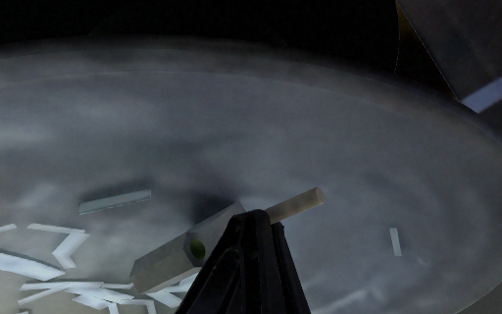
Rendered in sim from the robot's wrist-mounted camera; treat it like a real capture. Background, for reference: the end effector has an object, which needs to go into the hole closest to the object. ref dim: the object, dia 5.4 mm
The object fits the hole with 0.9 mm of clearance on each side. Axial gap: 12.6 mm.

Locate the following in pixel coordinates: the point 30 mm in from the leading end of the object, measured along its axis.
(300, 203)
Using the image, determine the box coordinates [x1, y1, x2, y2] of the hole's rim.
[190, 239, 205, 259]
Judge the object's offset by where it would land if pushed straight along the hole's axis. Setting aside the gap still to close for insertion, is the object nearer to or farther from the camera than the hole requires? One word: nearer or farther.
farther
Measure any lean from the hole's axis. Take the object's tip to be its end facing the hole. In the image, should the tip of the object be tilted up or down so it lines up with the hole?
down
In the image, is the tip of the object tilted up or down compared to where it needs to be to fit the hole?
up
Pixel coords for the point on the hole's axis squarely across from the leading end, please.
(223, 236)
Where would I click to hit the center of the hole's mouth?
(198, 249)
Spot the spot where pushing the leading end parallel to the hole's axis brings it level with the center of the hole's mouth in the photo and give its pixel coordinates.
(203, 246)
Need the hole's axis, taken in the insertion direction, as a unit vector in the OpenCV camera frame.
[-0.74, 0.46, 0.48]
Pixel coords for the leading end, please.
(228, 233)
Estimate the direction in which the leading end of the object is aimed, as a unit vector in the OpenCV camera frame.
[-0.77, 0.41, 0.49]
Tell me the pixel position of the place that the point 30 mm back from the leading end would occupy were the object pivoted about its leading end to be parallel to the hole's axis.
(297, 198)
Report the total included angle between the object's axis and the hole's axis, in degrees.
3 deg
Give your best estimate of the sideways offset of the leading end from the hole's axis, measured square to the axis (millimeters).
3.2 mm
